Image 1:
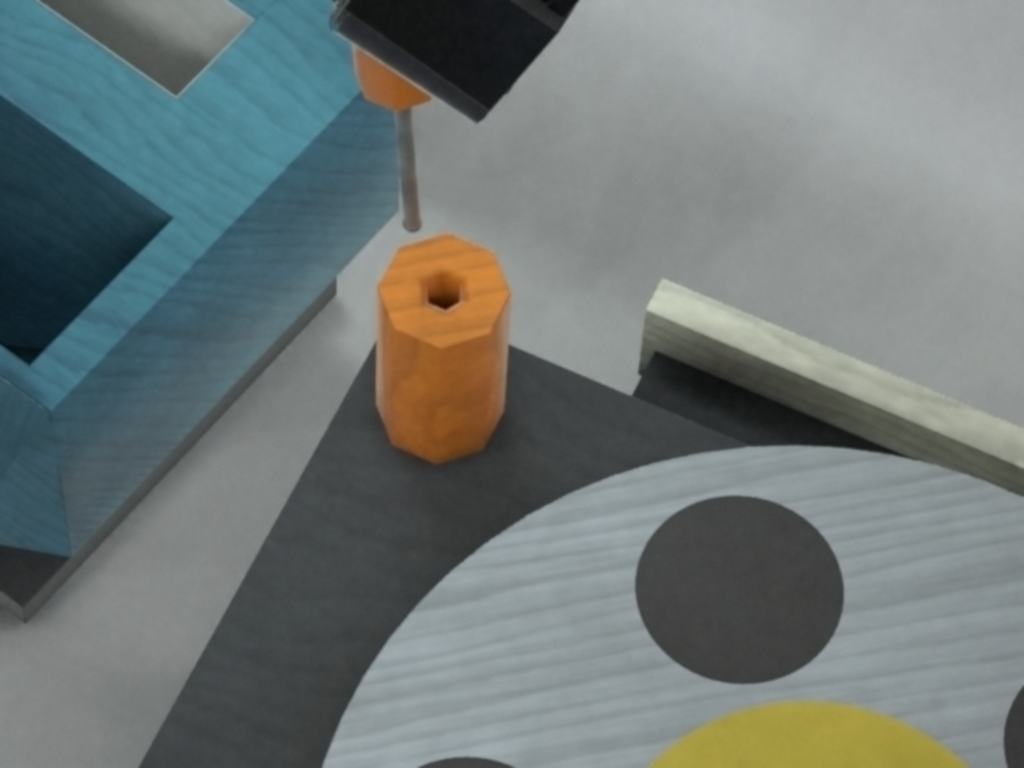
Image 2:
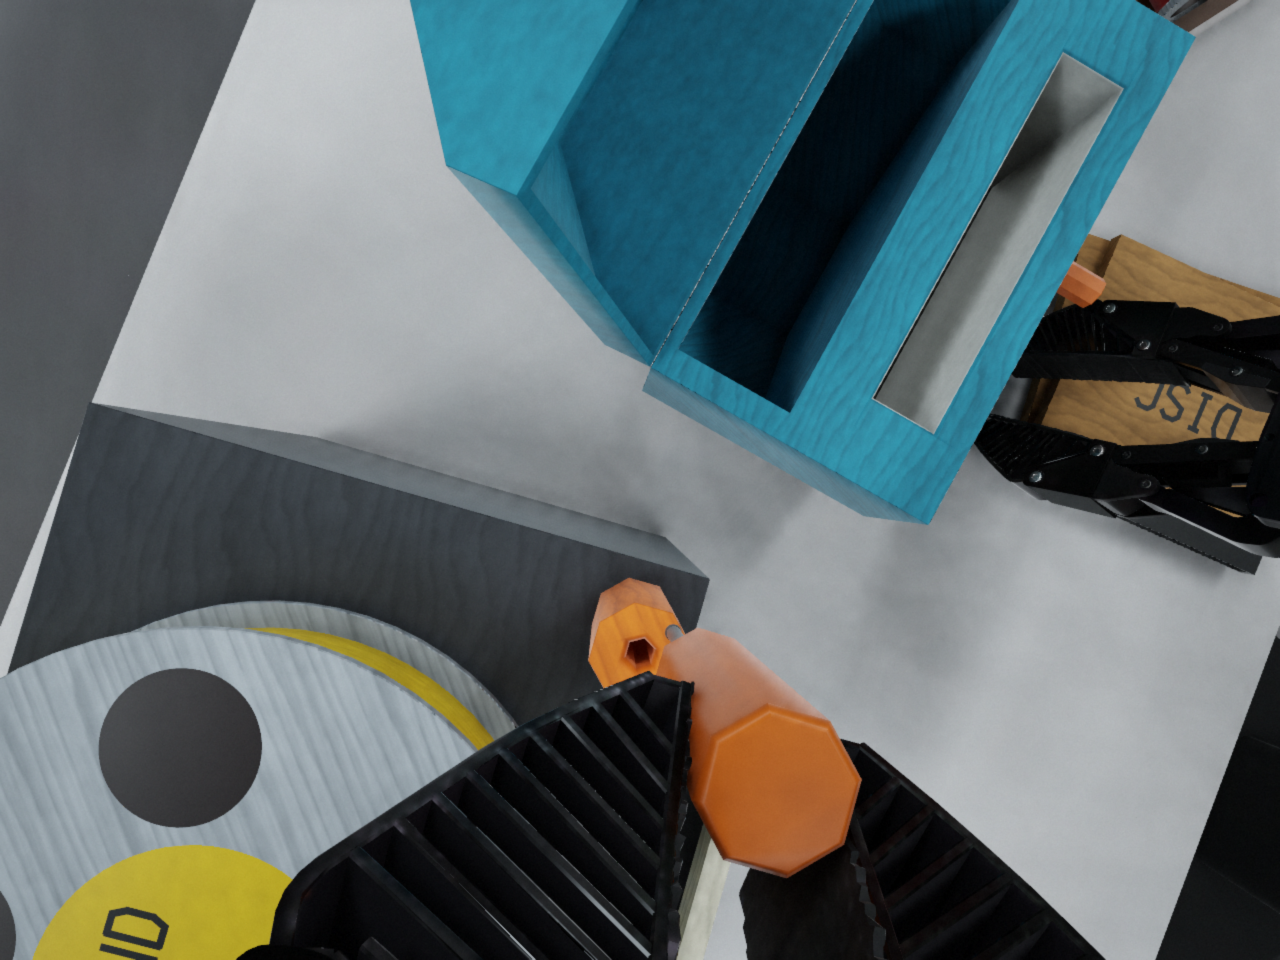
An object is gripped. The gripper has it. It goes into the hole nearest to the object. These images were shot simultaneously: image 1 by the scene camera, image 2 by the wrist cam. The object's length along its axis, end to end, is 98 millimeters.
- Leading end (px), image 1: [412, 228]
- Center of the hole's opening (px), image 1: [444, 289]
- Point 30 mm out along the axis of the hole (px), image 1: [447, 201]
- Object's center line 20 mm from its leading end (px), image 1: [407, 167]
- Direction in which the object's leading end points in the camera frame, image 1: [0.02, 0.49, 0.87]
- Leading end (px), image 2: [672, 631]
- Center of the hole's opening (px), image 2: [640, 654]
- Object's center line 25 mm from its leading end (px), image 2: [685, 651]
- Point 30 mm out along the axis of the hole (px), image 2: [647, 691]
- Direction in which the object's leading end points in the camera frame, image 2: [-0.05, 0.06, 1.00]
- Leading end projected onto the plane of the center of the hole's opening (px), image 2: [669, 624]
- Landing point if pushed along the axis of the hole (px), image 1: [412, 252]
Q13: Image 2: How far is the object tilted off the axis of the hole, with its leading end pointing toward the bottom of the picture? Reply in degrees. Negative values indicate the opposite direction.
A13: 3
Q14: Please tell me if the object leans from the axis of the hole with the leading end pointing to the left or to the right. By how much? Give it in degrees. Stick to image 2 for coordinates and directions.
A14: 0 degrees
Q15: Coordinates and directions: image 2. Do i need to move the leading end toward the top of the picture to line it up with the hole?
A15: No
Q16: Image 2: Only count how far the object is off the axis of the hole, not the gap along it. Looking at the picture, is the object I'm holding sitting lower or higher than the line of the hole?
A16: higher
